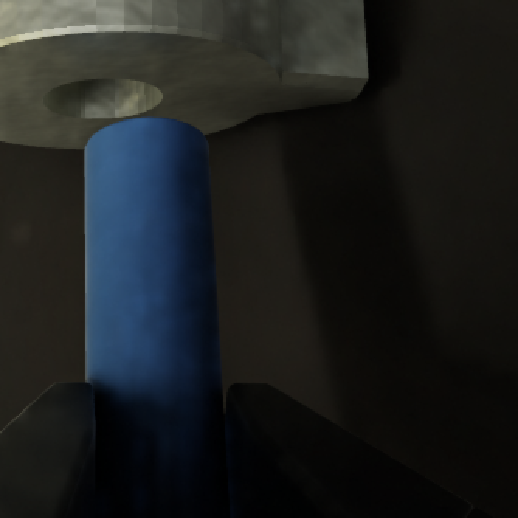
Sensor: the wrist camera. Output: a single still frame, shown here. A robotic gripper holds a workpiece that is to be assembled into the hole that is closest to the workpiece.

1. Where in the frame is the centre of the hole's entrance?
(102,99)
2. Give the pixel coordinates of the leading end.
(145,141)
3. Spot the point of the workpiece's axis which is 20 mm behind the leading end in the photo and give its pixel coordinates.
(151,299)
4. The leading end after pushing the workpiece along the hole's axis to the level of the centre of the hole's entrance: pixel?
(144,77)
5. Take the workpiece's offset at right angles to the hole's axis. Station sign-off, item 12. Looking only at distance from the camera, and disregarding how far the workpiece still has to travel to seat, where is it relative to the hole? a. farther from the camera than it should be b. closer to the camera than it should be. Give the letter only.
b
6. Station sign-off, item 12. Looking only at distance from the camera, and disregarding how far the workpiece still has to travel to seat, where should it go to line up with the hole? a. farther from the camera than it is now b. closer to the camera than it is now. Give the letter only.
a
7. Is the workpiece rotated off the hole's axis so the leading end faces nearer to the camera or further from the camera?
Further
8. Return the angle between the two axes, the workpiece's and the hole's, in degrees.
13
